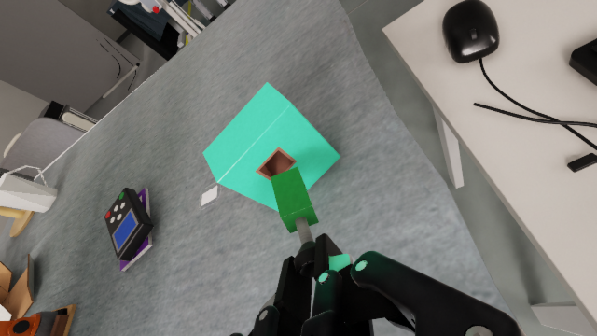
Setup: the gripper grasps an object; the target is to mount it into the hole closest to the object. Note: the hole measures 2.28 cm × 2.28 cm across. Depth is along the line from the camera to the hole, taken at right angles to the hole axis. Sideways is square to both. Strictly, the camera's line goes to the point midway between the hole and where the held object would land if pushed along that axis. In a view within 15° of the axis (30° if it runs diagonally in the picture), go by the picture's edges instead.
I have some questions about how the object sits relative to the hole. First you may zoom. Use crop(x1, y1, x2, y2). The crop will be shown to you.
crop(230, 110, 390, 270)
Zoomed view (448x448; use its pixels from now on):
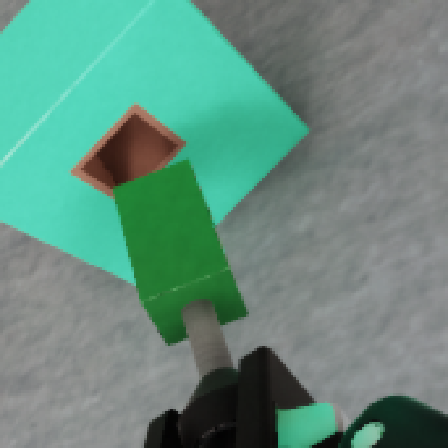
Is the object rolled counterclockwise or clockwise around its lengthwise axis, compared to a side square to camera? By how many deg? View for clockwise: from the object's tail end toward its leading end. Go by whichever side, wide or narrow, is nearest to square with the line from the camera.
Counterclockwise, 5°
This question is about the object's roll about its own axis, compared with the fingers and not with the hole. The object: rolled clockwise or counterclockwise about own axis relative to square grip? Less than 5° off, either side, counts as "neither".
Clockwise
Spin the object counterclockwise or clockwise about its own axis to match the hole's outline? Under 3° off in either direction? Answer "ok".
Counterclockwise
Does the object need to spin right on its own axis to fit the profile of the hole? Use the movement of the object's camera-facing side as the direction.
No
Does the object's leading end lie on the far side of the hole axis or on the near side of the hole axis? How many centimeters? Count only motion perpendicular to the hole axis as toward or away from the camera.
Near side, 0.18 cm
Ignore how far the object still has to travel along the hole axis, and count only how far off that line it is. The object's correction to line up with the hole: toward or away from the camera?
Away
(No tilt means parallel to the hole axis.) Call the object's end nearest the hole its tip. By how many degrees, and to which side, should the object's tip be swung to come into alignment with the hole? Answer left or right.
15 degrees, left
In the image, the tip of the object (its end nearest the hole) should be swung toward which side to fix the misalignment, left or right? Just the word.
left
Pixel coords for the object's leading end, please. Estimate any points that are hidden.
[161, 197]
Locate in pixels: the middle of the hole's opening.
[130, 157]
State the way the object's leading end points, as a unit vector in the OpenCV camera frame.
[-0.25, -0.67, 0.70]
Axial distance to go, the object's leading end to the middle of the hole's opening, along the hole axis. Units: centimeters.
2.14 cm
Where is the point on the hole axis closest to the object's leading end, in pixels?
[164, 201]
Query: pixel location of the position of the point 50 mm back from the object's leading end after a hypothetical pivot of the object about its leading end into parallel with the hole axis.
[262, 328]
